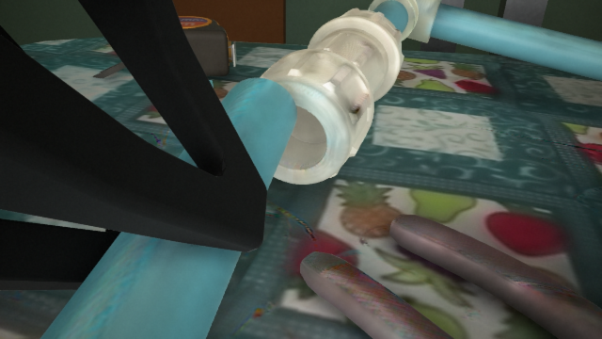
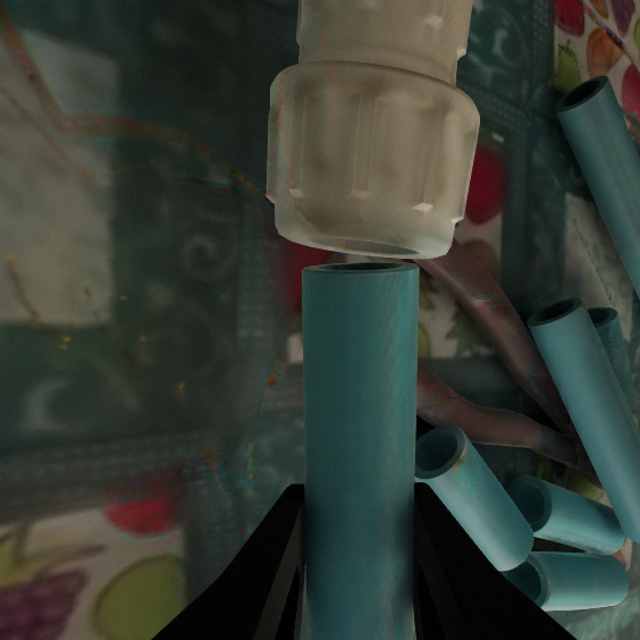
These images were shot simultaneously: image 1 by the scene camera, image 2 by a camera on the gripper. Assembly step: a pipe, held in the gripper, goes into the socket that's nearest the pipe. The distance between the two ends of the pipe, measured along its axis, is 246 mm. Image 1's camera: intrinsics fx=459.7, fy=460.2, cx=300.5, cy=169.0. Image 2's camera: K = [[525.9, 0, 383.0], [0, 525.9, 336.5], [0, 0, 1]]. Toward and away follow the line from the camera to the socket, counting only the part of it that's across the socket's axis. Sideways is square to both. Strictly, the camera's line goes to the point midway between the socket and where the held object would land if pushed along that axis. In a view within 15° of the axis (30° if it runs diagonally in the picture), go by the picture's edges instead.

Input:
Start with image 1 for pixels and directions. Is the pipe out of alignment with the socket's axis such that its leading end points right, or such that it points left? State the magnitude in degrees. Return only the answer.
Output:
Left, 8°
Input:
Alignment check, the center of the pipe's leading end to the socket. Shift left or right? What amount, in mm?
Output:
Right, 12 mm
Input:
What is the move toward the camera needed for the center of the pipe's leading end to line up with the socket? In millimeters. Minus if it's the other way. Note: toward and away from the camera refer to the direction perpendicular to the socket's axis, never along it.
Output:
-3
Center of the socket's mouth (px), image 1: (290, 138)
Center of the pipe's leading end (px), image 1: (261, 110)
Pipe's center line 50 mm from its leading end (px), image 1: (197, 221)
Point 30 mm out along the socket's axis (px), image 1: (248, 190)
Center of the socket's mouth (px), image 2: (363, 247)
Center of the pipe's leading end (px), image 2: (360, 263)
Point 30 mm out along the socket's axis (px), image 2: (347, 394)
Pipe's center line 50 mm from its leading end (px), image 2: (359, 520)
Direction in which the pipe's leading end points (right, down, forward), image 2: [0.01, -0.98, -0.18]
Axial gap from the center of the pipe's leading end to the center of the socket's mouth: 4 mm
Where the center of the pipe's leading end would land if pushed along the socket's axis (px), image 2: (363, 239)
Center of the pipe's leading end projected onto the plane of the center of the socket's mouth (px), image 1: (267, 104)
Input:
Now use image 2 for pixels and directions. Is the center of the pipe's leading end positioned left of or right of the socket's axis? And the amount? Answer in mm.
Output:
0 mm
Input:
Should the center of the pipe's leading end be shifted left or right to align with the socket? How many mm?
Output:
0 mm
